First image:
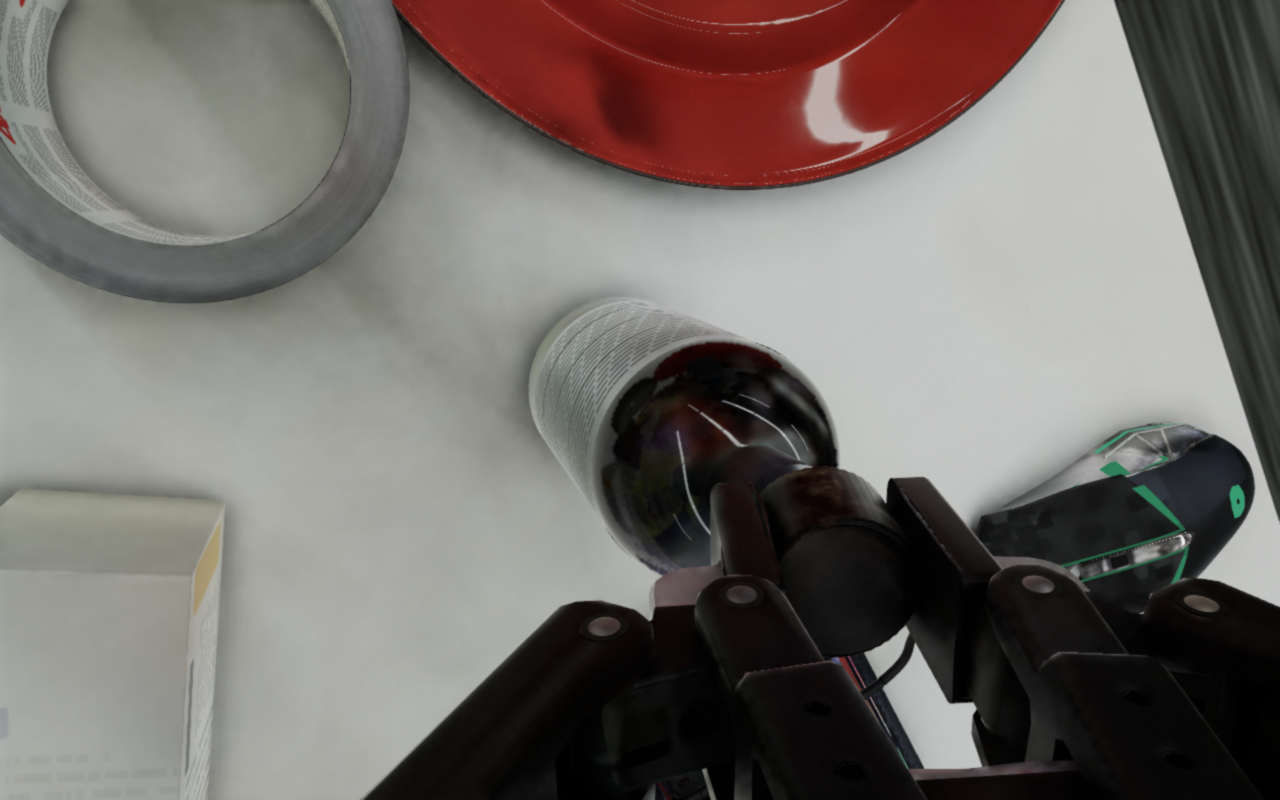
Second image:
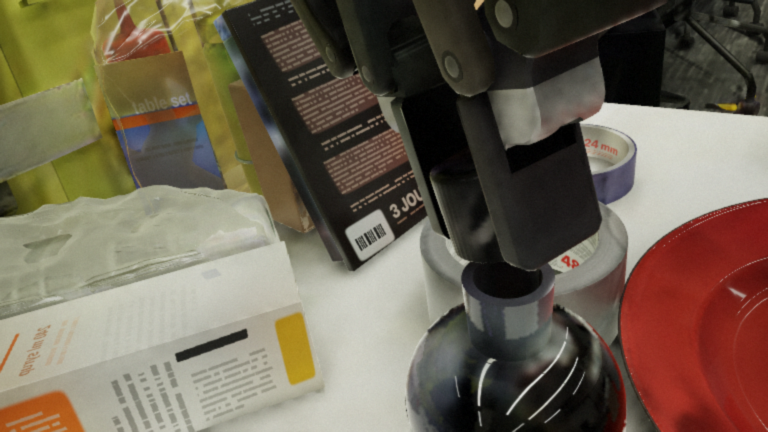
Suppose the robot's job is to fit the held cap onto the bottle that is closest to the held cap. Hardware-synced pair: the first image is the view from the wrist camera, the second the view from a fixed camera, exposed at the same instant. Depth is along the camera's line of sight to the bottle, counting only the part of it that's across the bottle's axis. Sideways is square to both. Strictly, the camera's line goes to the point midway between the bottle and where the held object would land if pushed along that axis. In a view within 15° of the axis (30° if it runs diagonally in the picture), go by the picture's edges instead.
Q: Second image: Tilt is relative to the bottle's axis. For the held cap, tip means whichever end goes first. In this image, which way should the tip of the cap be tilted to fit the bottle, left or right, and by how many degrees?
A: Left, 14.3 degrees
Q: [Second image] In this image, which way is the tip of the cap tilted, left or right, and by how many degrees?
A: Right, 14.3 degrees
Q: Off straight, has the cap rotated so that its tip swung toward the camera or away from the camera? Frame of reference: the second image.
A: Toward the camera
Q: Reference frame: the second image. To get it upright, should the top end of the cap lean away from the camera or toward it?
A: toward
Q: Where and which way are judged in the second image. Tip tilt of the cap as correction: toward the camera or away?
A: As correction, the tip should be tilted 8.0° away from the camera.
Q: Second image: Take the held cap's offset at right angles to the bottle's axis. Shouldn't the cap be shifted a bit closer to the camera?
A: Yes
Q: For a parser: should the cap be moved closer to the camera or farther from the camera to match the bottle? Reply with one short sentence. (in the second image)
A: It should be moved closer to the camera.
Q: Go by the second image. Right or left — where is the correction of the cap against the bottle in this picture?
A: Left
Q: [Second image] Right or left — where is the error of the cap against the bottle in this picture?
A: Right
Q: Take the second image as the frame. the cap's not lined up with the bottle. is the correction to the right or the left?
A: to the left
